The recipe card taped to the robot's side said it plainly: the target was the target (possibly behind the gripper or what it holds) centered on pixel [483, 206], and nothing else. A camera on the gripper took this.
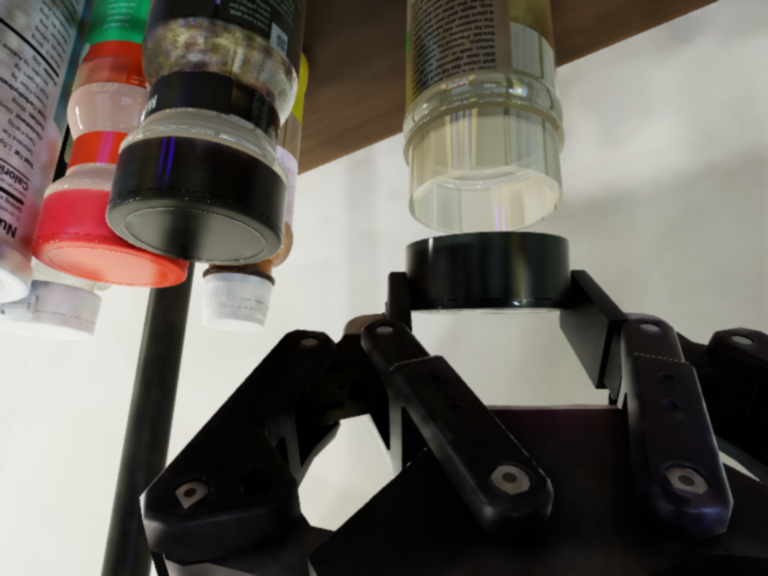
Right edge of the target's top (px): (558, 201)
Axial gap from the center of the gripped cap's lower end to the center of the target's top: 1.26 cm
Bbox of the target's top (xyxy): [412, 168, 558, 234]
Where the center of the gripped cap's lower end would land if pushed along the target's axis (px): (482, 212)
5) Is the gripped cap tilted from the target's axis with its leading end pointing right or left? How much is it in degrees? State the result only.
Right, 0.7 deg
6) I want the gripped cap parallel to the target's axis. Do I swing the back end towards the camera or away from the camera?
Towards
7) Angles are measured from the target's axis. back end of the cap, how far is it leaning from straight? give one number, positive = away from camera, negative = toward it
+12.9°
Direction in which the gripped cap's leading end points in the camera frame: [-0.01, -1.00, 0.08]
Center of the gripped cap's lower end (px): (484, 246)
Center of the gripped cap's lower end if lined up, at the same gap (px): (484, 240)
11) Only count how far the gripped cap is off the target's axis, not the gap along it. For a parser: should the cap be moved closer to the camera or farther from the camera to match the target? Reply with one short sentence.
It should be moved closer to the camera.
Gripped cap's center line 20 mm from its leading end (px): (485, 305)
